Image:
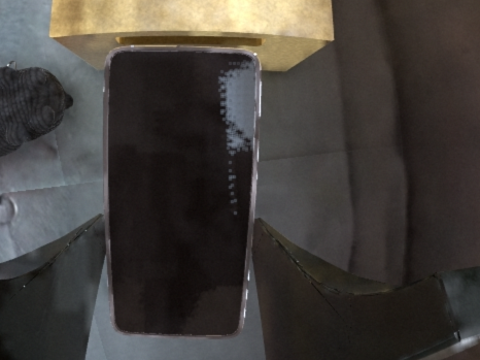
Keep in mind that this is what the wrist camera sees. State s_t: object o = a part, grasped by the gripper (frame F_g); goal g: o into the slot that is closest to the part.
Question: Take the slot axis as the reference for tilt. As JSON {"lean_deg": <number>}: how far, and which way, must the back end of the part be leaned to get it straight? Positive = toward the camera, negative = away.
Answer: {"lean_deg": 3}

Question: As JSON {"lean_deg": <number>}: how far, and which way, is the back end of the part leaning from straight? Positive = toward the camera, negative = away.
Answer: {"lean_deg": -3}

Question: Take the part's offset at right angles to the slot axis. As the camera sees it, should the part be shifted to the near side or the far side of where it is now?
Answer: the far side

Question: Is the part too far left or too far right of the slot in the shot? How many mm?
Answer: Left, 3.3 mm

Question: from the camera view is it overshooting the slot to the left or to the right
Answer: to the left

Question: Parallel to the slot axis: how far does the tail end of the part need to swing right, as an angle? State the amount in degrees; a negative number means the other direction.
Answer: 1

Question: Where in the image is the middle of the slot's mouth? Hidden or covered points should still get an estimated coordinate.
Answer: [190, 40]

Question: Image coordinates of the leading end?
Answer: [183, 47]

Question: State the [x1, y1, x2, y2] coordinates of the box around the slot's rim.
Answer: [114, 37, 266, 46]

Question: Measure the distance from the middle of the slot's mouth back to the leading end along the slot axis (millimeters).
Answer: 7.7 mm

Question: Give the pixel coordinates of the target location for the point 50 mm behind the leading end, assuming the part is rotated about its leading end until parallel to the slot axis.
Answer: [181, 162]

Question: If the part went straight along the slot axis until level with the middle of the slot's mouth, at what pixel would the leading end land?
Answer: [183, 31]
